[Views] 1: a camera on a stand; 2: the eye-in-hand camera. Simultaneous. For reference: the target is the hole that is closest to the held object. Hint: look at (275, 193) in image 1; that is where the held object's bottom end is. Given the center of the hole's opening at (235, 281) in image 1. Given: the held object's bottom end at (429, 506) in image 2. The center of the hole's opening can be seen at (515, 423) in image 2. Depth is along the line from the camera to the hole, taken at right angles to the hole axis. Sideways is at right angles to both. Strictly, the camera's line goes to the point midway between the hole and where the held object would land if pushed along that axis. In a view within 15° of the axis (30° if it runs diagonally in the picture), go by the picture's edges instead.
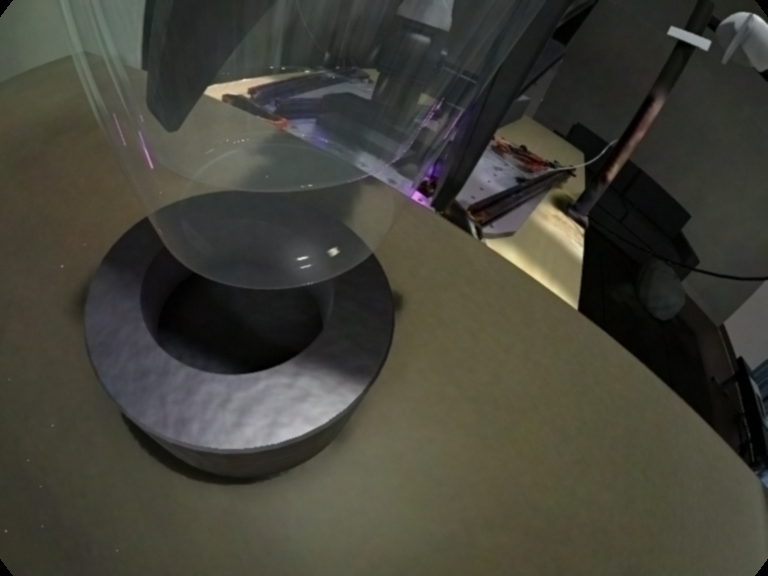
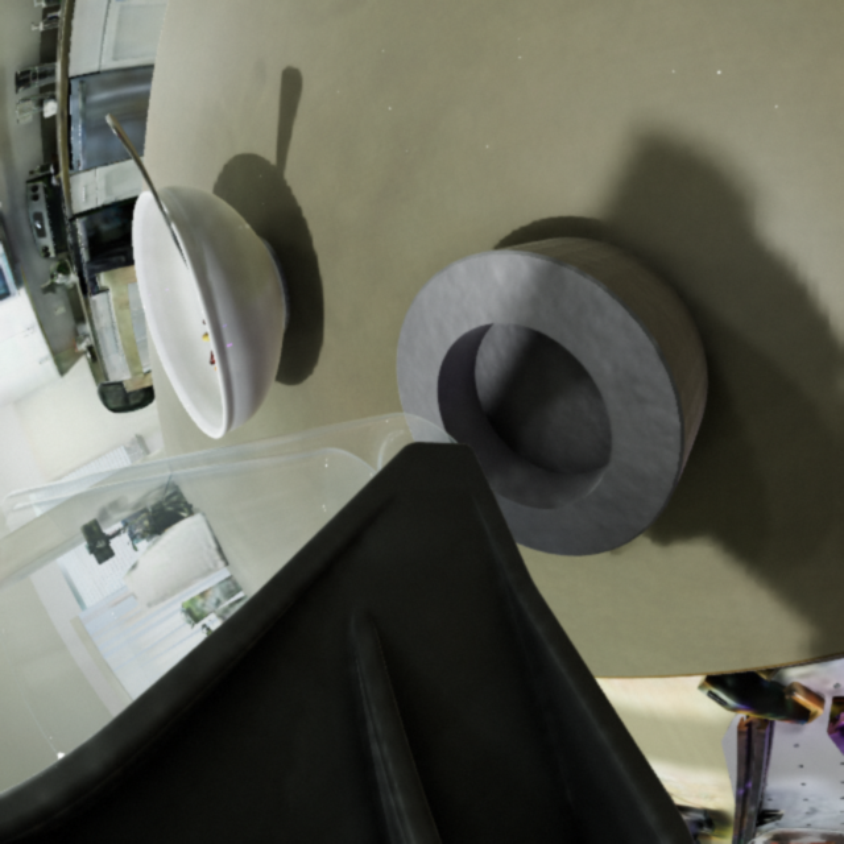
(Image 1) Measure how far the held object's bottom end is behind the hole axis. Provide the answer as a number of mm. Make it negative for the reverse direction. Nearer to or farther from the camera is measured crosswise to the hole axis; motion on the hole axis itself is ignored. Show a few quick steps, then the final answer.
Image 1: leading end at (275, 193), hole at (235, 281)
Image 2: leading end at (429, 506), hole at (515, 423)
Let g be the gap along the axis, d the offset away from image 1's camera, and s the offset to the right in image 1
s ≈ 9.1 mm
In image 1 it looks 17.6 mm out along the axis: 0.66 g + 0.75 d - 0.06 s = 17.6
In image 2 it looks 28.9 mm out along the axis: 0.67 g - 0.5 d + 0.54 s = 28.9
Solving: g = 32.5 mm, d = -4.4 mm
=> -4.4
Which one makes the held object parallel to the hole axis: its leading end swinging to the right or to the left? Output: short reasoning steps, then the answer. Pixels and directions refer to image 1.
Leading end at (275, 193)
30 mm back along its center line: (285, 50)
If it were straight, that would be at (299, 48)
The difference has a component of 14.8 px to the left
At about 6.18 px/mm, that's 14.8 / 6.18 = 2.4 mm
Its rear end leans asin(2.4 / 30) = 5° that way, so its leading end points to the right
=> left
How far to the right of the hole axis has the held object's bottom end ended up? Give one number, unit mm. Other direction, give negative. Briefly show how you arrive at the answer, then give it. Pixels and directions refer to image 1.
Leading end at (275, 193), hole at (235, 281)
Gap along the axis ≈ 32.5 mm
Pushed straight in, it lands at (267, 293)
Its miss has a component of 31.8 px to the right
Scale that way ≈ 3.51 px/mm
Offset = 31.8 / 3.51 = 9.1 mm
=> +9.1
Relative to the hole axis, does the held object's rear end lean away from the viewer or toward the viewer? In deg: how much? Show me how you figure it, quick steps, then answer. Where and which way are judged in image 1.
If it were straight, the held object would be seen about 56° from end-on
It's seen about 51° from end-on
Its rear end leans 56 - 51 = 5° toward the viewer, so its leading end points away from the viewer
=> 5 deg toward
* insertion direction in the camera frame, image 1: [-0.29, 0.64, 0.71]
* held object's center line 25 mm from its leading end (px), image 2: (345, 555)
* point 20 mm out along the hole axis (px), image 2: (472, 457)
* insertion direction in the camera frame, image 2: [0.67, -0.42, 0.61]
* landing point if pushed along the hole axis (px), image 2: (502, 446)
